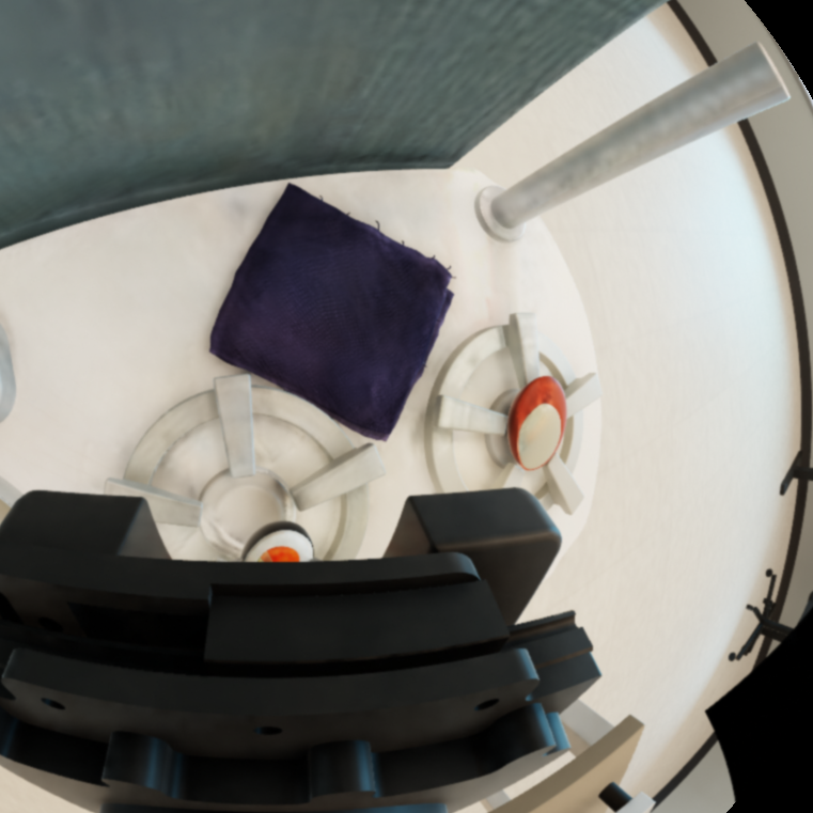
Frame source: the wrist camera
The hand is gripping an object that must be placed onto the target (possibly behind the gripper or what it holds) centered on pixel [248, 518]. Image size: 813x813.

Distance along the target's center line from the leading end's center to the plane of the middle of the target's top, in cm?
2.91 cm
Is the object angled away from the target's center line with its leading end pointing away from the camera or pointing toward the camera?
Away
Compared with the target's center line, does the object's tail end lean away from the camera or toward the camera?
Toward
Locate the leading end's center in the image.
(274, 556)
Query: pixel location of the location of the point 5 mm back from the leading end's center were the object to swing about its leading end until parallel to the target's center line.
(276, 560)
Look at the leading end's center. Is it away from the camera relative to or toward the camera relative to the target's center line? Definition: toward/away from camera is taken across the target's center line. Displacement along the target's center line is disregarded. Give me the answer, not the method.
Away
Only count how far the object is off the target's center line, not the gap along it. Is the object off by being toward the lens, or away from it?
Away from the lens, 11.3 mm.
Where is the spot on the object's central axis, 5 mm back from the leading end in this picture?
(276, 559)
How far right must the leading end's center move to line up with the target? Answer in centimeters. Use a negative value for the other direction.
-0.61
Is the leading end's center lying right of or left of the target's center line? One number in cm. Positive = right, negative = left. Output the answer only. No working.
0.61
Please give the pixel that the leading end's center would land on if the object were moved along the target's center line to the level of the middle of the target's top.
(266, 534)
